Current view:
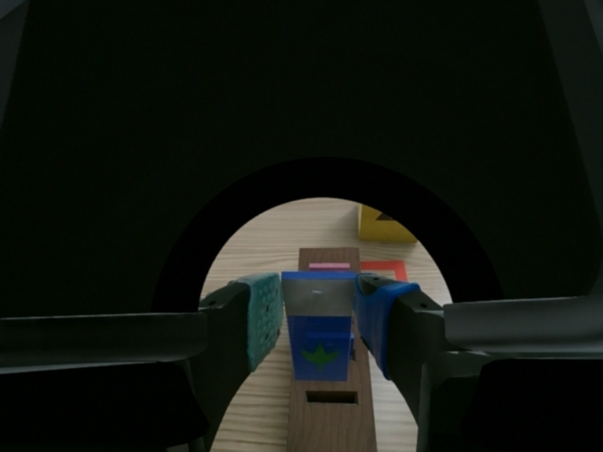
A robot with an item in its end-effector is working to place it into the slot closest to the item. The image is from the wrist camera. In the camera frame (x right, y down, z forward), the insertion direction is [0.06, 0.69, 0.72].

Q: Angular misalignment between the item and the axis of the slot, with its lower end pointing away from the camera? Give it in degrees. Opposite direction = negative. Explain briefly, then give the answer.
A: If it were straight, the item would be seen about 20° from end-on
It's seen about 26° from end-on
Its tail end leans 26 - 20 = 6° away from the camera, so its lower end points toward the camera
So: -6

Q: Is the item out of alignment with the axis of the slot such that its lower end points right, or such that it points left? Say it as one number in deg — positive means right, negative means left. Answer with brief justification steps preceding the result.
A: Lower end at (320, 377)
50 mm back along its center line: (319, 318)
If it were straight, that would be at (318, 329)
The difference has a component of 1.4 px right
At about 2.55 px/mm, that's 1.4 / 2.55 = 0.5 mm
Its tail end leans asin(0.5 / 50) = 1° that way, so its lower end points left
So: -1

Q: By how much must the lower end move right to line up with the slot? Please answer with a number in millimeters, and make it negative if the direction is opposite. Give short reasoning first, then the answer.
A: Lower end at (320, 377), slot at (330, 397)
Gap along the axis ≈ 30.3 mm
Pushed straight in, it lands at (321, 398)
Its miss has a component of 8.9 px left
Scale that way ≈ 1.8 px/mm
Offset = 8.9 / 1.8 = 4.9 mm
So: 4.9

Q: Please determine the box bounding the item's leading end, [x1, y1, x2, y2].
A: [294, 374, 347, 381]

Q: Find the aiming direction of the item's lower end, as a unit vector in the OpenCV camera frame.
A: [0.05, 0.76, 0.65]

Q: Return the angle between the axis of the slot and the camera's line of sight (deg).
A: 17
